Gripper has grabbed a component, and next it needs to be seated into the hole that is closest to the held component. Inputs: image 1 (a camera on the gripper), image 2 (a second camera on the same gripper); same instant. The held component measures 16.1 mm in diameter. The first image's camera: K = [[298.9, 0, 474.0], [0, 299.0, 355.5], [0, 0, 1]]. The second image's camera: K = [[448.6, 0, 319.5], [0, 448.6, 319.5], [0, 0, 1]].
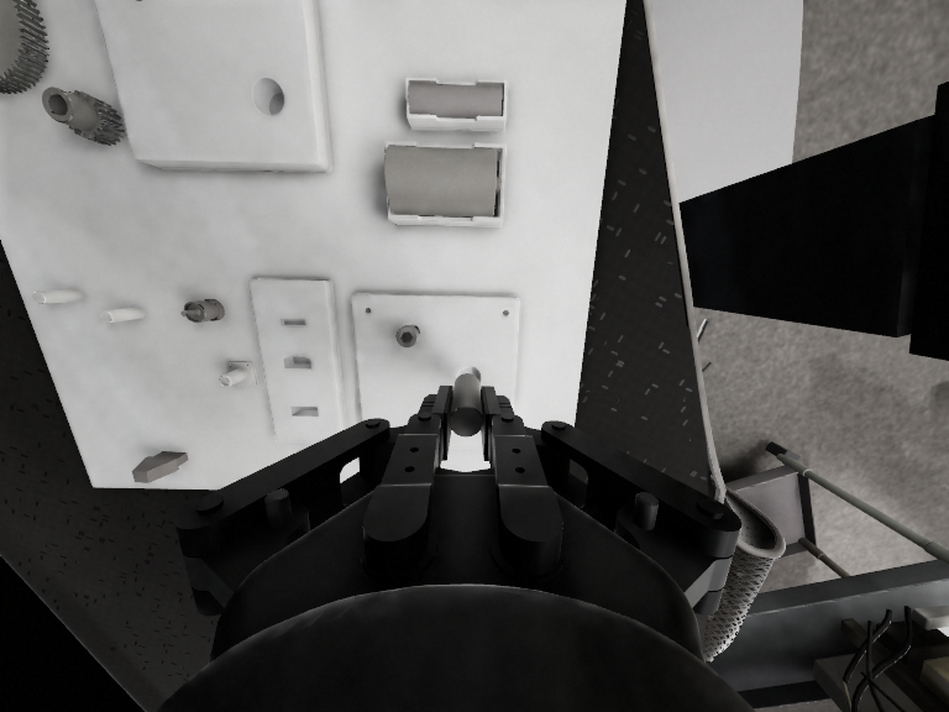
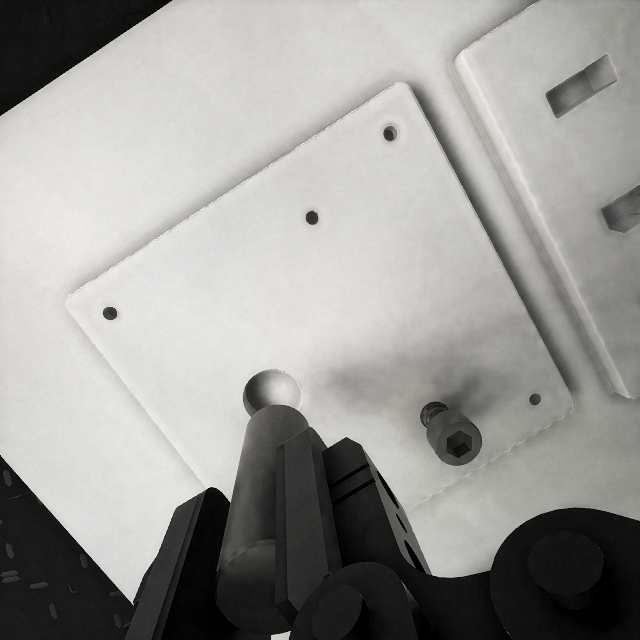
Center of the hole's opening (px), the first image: (468, 377)
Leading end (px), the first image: (467, 385)
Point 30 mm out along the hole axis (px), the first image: (467, 394)
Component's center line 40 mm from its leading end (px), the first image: (466, 413)
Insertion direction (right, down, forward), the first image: [0.00, -0.27, 0.96]
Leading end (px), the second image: (278, 433)
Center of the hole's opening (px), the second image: (272, 397)
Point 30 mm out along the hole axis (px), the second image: (269, 445)
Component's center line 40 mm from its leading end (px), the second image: (272, 546)
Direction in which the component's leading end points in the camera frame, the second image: [-0.07, -0.21, 0.98]
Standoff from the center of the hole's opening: 20.5 mm
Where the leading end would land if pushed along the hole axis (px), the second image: (278, 403)
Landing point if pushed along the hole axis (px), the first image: (467, 374)
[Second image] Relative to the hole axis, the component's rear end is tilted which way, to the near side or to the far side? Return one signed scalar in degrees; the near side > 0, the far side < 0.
-1
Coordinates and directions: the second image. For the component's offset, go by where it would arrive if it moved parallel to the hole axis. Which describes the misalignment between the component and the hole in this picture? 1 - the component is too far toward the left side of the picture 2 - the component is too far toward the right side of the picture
2
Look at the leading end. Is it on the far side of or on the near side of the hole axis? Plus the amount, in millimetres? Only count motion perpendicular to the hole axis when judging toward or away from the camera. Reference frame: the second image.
Far side, 1.6 mm
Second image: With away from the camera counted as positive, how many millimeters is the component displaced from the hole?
1.6 mm
